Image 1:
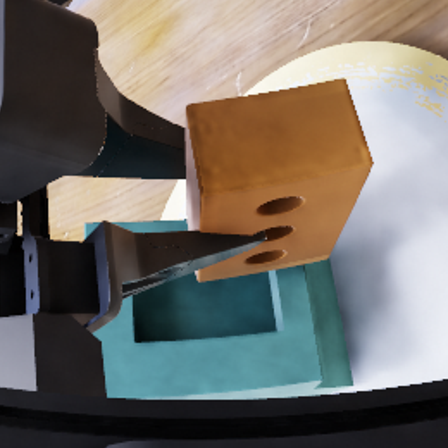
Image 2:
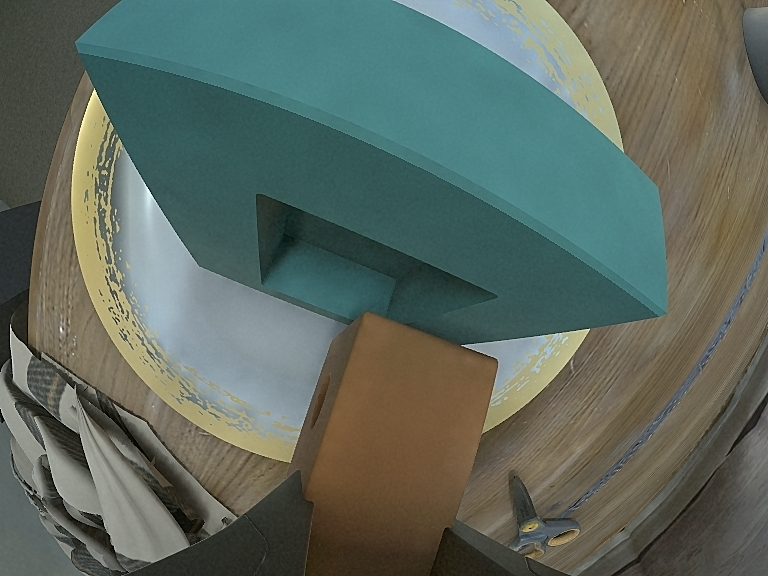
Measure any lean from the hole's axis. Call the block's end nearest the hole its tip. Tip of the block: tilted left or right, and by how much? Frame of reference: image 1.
Right by 2°
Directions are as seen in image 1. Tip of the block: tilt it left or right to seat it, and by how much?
Left by 2°
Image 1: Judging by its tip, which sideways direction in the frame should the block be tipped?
Left
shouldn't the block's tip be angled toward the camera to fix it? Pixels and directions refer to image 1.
yes
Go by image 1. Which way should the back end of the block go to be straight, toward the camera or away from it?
Away from the camera, by 2°.
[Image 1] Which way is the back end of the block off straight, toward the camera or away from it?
Toward the camera, by 2°.
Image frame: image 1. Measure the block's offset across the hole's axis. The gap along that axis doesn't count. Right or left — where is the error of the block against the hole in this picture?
Right
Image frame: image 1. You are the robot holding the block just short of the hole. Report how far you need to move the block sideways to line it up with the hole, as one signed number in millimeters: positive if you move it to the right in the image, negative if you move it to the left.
-13 mm
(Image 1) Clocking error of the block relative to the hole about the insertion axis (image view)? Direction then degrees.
CCW 4 deg
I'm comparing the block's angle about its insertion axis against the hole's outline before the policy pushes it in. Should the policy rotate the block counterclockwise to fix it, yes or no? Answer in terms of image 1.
No.
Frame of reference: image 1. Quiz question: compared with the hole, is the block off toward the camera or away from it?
Away from it
